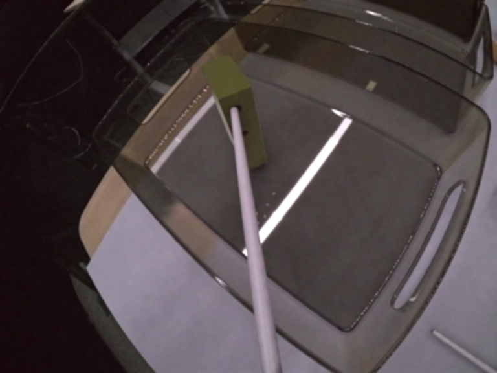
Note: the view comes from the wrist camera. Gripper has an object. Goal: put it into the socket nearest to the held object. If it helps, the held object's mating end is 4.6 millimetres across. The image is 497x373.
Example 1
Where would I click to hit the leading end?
(234, 109)
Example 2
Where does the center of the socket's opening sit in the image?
(236, 109)
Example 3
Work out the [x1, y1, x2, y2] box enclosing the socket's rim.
[231, 105, 242, 113]
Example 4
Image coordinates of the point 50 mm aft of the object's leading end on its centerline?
(244, 182)
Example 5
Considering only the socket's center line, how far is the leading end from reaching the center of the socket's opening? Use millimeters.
1.5 mm
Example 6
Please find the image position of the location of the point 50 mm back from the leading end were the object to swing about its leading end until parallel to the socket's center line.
(272, 181)
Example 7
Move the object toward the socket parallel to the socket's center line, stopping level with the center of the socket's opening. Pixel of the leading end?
(233, 107)
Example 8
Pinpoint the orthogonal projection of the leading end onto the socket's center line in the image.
(237, 111)
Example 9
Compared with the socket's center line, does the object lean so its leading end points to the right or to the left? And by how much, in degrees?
right, 12 degrees
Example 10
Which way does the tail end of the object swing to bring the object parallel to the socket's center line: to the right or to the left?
right
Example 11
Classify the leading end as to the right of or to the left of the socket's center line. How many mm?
left, 1.2 mm
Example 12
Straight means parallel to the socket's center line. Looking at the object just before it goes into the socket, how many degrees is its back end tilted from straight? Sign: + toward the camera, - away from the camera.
+10°
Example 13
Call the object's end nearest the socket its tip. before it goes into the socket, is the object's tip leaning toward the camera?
no
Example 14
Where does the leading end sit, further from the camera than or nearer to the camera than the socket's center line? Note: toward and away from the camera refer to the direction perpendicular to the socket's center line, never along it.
nearer
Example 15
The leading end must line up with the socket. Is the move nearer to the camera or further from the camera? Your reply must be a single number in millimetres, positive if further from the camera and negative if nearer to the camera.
2.7
